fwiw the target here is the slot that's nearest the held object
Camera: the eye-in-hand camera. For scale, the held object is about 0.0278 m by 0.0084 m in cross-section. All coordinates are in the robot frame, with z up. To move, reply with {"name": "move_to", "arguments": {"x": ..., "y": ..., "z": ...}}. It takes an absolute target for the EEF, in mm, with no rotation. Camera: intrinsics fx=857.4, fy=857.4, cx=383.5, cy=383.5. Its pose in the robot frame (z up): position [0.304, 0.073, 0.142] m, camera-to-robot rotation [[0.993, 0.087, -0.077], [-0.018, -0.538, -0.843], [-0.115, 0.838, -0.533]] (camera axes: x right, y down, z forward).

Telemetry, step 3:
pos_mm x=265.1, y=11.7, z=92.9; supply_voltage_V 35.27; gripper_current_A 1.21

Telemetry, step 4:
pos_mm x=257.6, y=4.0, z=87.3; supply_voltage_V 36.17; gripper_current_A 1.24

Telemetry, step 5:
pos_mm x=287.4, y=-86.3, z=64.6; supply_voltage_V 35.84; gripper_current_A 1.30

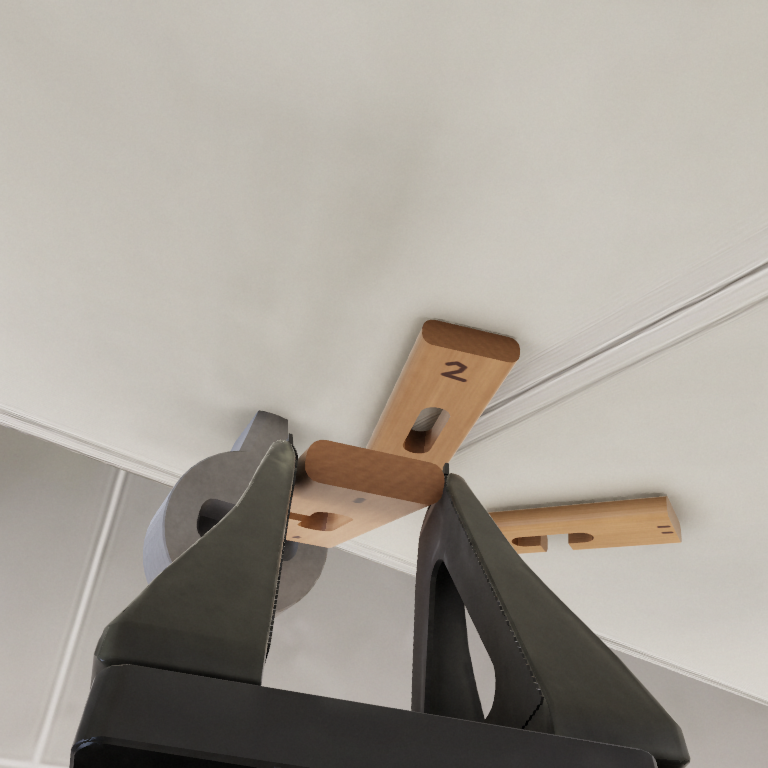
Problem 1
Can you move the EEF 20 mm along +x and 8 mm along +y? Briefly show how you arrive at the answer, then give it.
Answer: Now at x=287.4, y=-86.3, z=64.6
Move by x=20.0, y=8.0, z=0.0
x: 287.4 + 20.0 = 307.4
y: -86.3 + 8.0 = -78.3
z: 64.6 + 0.0 = 64.6
Final answer: {"name": "move_to", "arguments": {"x": 307.4, "y": -78.3, "z": 64.6}}
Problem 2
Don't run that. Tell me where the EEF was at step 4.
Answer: x=257.6, y=4.0, z=87.3
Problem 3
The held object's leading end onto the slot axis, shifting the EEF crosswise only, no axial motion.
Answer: {"name": "move_to", "arguments": {"x": 280.4, "y": -82.8, "z": 60.8}}
